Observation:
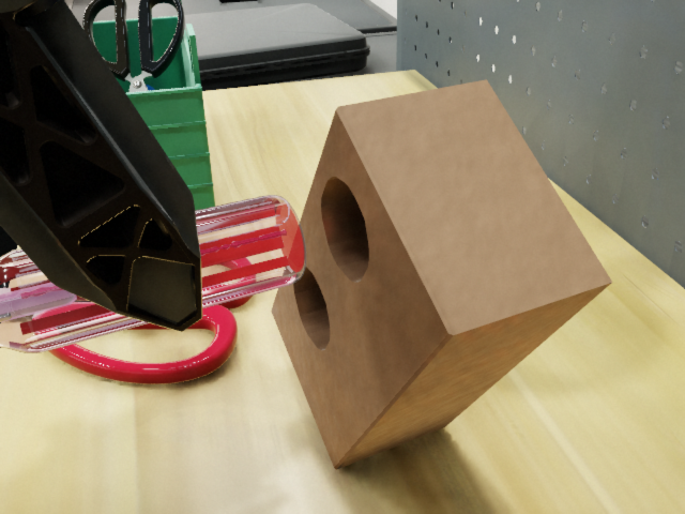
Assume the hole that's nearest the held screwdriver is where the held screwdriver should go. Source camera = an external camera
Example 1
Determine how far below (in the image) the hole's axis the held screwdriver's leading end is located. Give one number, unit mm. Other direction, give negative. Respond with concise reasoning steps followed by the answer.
Leading end at [292, 236], hole at [344, 230]
Gap along the axis ≈ 13.8 mm
Pushed straight in, it lands at [343, 223]
Its miss has a component of 6.3 px toward the top of the picture
Scale that way ≈ 4.02 px/mm
Offset = 6.3 / 4.02 = 1.6 mm
Answer: -1.6

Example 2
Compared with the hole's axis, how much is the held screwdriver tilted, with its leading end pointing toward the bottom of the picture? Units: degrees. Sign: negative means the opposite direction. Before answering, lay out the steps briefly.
Leading end at [292, 236]
50 mm back along its center line: [79, 289]
If it were straight, that would be at [79, 289]
The difference has a component of 0.5 px toward the top of the picture
At about 4.64 px/mm, that's 0.5 / 4.64 = 0.1 mm
Its back end leans asin(0.1 / 50) = 0° that way
Answer: 0
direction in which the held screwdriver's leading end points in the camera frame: [0.89, -0.24, 0.38]
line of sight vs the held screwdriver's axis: 71°
